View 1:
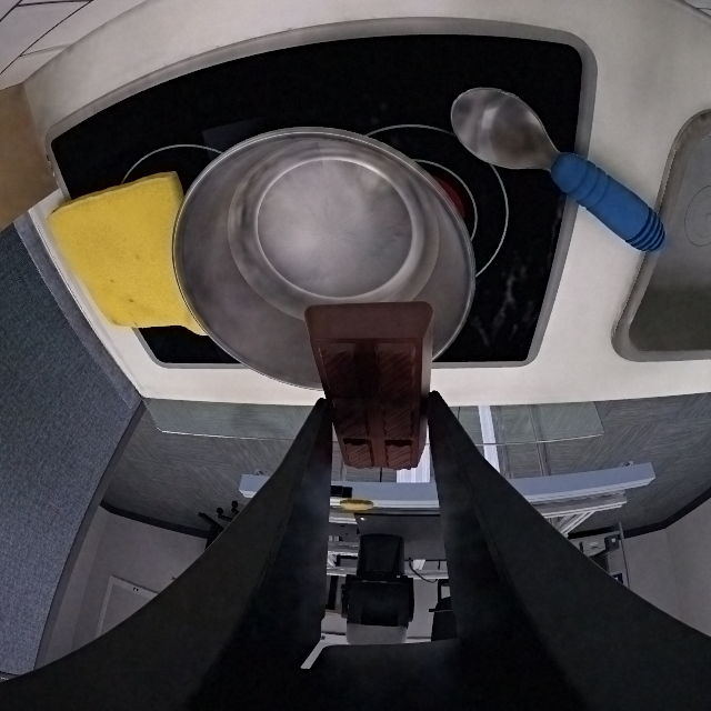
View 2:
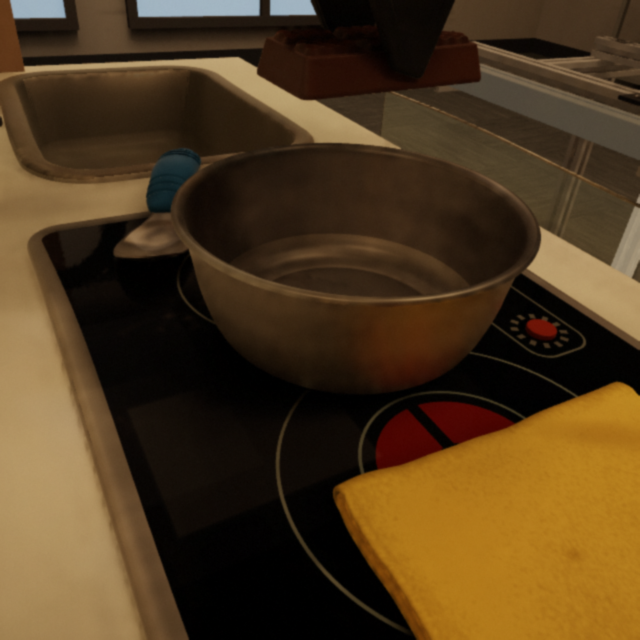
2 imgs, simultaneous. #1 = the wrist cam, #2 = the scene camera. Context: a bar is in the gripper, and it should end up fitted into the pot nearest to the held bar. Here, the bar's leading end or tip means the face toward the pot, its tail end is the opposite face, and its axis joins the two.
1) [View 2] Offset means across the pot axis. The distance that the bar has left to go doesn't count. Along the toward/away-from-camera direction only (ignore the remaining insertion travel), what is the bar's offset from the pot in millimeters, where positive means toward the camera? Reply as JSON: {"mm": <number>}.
{"mm": -28.5}
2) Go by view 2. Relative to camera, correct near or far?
Near
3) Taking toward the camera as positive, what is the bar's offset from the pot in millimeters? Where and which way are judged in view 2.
-28.5 mm
